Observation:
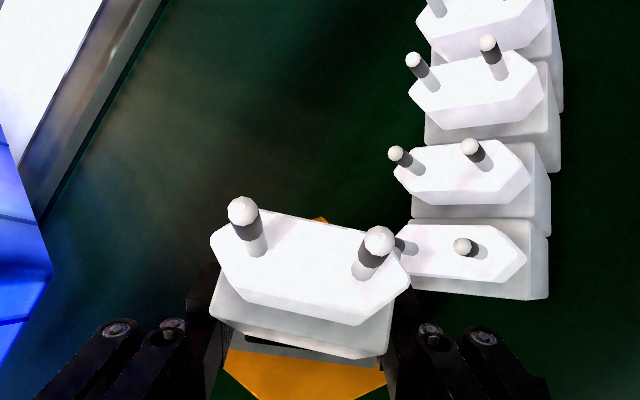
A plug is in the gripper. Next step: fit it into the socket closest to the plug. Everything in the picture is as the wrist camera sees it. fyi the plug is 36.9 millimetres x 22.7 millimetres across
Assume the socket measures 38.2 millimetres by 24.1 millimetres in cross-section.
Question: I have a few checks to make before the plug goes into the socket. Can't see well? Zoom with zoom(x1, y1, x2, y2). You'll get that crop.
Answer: zoom(180, 120, 460, 400)
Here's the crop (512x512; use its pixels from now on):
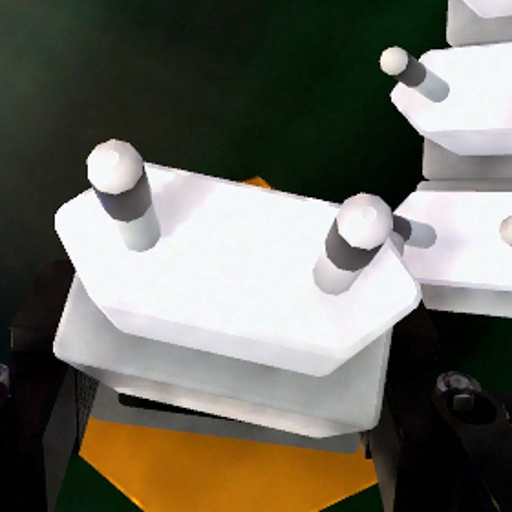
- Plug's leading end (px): (232, 347)
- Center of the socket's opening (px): (234, 349)
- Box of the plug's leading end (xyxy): [111, 262, 347, 440]
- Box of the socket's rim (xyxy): [116, 270, 344, 434]
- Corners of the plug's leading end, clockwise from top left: (147, 262), (347, 306), (324, 440), (111, 390)
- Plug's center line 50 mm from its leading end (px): (234, 289)
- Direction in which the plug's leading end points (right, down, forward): [-0.03, 0.38, 0.92]
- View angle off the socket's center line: 10 degrees
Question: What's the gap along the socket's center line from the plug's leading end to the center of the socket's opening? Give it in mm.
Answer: Can't tell exactly when looking along the axis: about 0 to 12 mm. A look from the side would help.
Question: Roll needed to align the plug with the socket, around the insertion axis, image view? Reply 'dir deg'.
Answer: ccw 5
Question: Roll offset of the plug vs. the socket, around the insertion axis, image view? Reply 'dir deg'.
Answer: cw 5
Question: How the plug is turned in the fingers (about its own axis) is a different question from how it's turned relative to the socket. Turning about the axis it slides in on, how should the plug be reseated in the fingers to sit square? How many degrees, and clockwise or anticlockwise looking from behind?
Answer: 11 degrees anticlockwise
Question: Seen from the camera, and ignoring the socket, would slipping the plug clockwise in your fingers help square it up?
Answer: No
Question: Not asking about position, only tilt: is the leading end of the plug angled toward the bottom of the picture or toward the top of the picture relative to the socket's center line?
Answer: Up
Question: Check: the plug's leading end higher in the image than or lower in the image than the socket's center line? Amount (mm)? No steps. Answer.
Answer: Lower, 0.4 mm
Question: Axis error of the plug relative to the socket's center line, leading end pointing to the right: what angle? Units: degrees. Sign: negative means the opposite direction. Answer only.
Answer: +1
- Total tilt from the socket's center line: 3 degrees
